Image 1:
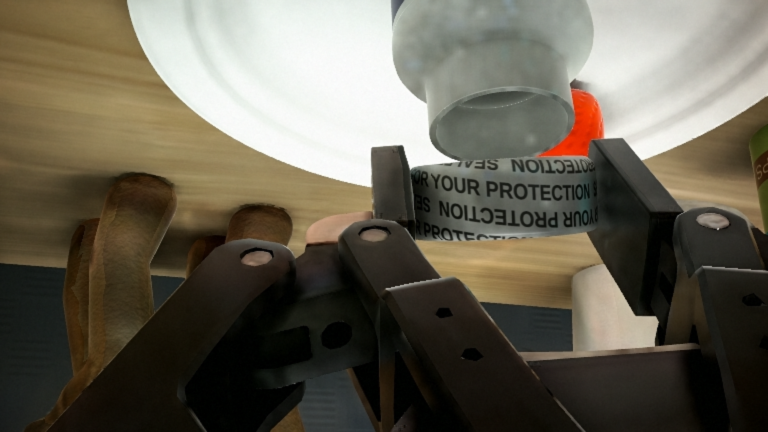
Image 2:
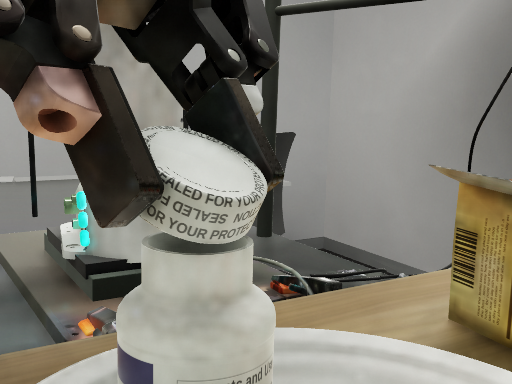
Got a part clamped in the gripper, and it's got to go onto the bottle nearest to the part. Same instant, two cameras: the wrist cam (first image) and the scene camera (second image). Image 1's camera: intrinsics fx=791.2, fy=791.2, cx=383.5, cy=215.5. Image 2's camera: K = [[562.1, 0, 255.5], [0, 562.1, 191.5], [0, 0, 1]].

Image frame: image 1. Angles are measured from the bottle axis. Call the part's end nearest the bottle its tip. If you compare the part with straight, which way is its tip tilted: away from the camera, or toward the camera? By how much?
Toward the camera, 27.2 degrees
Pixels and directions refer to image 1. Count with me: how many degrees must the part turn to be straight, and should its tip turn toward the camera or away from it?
27.2 degrees, away from the camera.
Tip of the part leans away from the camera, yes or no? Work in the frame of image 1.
No
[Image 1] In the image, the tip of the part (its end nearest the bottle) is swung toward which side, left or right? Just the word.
right
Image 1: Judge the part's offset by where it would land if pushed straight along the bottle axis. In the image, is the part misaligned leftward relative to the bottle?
Yes
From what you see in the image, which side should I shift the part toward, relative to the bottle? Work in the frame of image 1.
The right
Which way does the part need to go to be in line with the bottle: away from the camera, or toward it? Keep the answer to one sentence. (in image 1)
It needs to go away from the camera.
